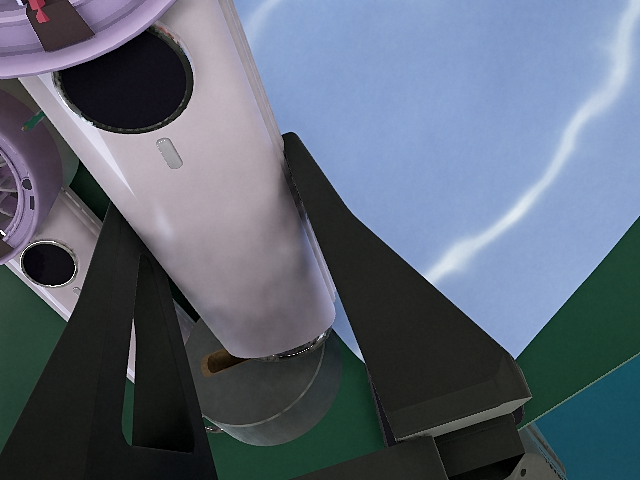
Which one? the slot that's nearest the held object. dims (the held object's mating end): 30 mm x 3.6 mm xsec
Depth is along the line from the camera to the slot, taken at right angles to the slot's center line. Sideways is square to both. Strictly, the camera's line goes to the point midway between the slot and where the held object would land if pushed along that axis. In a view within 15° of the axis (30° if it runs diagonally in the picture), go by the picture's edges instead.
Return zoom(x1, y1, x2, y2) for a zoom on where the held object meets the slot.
zoom(120, 90, 510, 480)
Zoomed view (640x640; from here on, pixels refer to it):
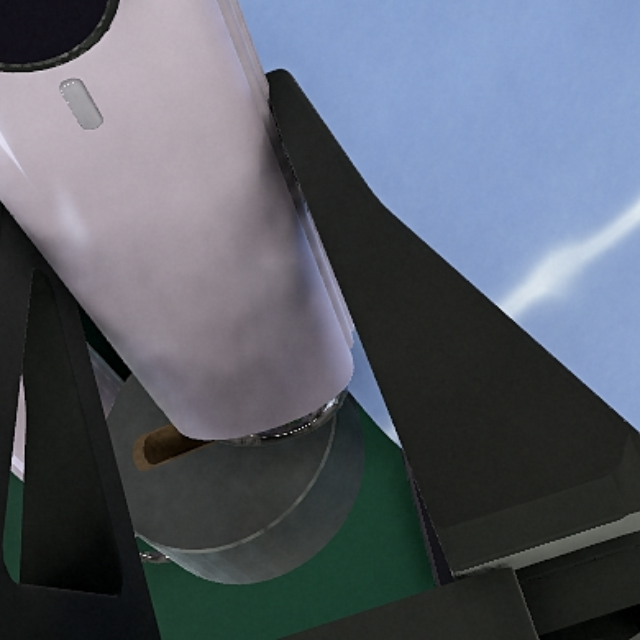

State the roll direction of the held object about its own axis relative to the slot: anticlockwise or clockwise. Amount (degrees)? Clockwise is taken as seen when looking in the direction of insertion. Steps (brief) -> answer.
Across its leading end, its midline runs from [262, 444] to [319, 425]
Matched to the slot, that would run from [262, 445] to [319, 424]
So it's rolled about 1° clockwise
=> 1° clockwise

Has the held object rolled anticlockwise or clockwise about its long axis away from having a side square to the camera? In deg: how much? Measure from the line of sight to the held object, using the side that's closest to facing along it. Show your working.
Across its leading end, its midline runs from [262, 444] to [319, 425]
Square to the camera, that would run from [264, 450] to [317, 419]
So it's rolled about 14° clockwise
=> 14° clockwise

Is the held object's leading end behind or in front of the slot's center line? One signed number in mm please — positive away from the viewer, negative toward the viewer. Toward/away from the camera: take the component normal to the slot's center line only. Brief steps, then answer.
Leading end at [290, 434], slot at [214, 424]
Gap along the axis ≈ 2.6 mm
Pushed straight in, it lands at [294, 439]
Its miss has a component of 65.8 px toward the viewer
Scale that way ≈ 3.95 px/mm
Offset = 65.8 / 3.95 = 16.7 mm
=> -16.7

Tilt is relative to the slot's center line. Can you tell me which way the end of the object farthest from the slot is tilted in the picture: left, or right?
Right

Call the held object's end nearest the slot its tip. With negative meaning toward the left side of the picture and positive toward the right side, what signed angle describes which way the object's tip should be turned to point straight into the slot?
+5°
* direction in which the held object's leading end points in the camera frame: [0.21, 0.59, 0.78]
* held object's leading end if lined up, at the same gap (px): [209, 419]
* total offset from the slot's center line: 19.8 mm
